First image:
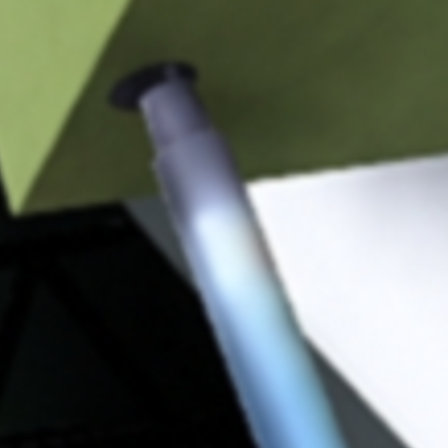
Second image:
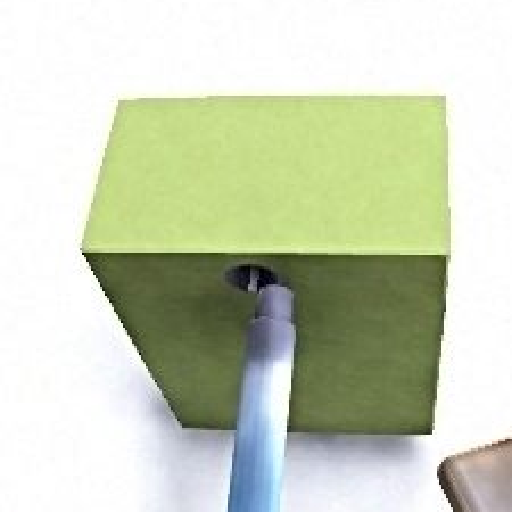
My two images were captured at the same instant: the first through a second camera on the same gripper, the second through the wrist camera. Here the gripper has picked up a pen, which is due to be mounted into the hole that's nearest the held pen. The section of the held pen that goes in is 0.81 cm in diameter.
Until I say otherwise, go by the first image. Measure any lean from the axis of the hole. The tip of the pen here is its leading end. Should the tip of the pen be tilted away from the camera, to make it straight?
Yes
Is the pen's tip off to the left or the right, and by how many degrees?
The left, 2.6°
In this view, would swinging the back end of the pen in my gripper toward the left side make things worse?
No
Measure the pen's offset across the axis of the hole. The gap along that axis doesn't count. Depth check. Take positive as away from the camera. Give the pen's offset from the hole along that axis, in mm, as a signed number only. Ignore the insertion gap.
-4
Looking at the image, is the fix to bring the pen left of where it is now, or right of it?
The fix is to bring it left.
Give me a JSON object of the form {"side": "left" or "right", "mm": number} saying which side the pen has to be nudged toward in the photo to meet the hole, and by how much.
{"side": "left", "mm": 1}
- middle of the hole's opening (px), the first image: (153, 86)
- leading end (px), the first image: (167, 93)
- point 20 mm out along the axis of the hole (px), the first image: (209, 259)
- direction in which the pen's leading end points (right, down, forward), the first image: [-0.35, -0.92, 0.16]
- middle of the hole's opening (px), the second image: (253, 279)
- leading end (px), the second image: (276, 292)
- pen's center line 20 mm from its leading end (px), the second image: (264, 403)
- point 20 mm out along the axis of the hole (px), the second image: (241, 383)
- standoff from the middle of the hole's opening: 3 mm
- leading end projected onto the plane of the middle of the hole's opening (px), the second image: (277, 276)
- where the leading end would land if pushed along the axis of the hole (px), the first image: (158, 65)
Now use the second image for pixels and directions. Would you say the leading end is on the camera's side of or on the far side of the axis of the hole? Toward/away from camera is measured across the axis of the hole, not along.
camera's side
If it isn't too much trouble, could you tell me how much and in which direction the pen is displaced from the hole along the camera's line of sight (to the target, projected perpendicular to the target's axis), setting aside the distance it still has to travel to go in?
2 mm toward the camera
